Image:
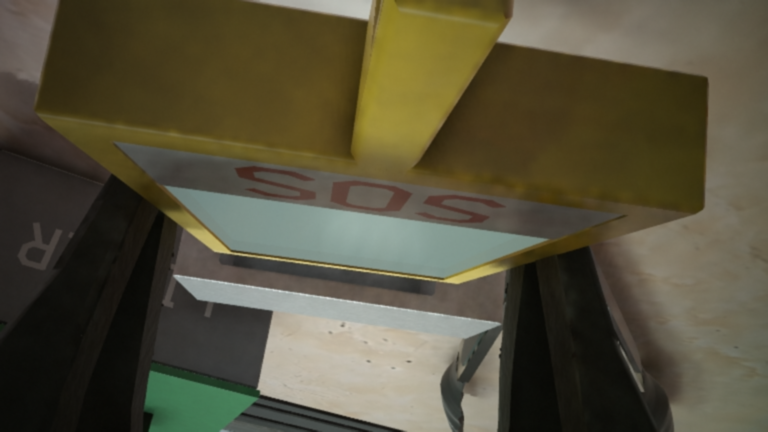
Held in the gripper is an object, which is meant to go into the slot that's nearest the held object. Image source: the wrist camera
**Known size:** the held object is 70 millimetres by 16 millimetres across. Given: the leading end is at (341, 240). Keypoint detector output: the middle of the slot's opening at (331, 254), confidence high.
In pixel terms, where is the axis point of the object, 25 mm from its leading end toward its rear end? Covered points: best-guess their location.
(346, 227)
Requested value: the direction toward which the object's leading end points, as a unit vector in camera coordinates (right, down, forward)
[-0.11, 0.16, 0.98]
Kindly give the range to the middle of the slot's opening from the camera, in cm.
21.8 cm
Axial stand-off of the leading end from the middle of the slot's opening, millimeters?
Unclear when looking along the axis: roughly 30 to 53 mm. A look from the side would help.
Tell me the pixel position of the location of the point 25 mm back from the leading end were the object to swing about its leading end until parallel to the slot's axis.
(347, 216)
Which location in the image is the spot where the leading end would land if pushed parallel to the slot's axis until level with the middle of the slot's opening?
(336, 264)
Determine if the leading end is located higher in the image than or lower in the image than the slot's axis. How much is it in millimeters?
3.1 mm lower
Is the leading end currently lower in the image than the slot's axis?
yes
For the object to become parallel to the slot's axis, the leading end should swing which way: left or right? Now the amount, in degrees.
1° left
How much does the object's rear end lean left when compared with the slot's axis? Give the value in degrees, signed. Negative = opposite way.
+1
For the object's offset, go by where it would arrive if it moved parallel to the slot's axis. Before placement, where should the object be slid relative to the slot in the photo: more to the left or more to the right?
It should be slid more to the left.
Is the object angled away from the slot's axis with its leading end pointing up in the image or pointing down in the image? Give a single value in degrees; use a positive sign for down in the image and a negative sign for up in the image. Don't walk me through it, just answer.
-6
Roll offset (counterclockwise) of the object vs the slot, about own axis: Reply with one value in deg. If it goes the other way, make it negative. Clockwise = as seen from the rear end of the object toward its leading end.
+1
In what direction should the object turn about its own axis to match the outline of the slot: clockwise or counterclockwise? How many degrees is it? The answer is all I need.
1° clockwise
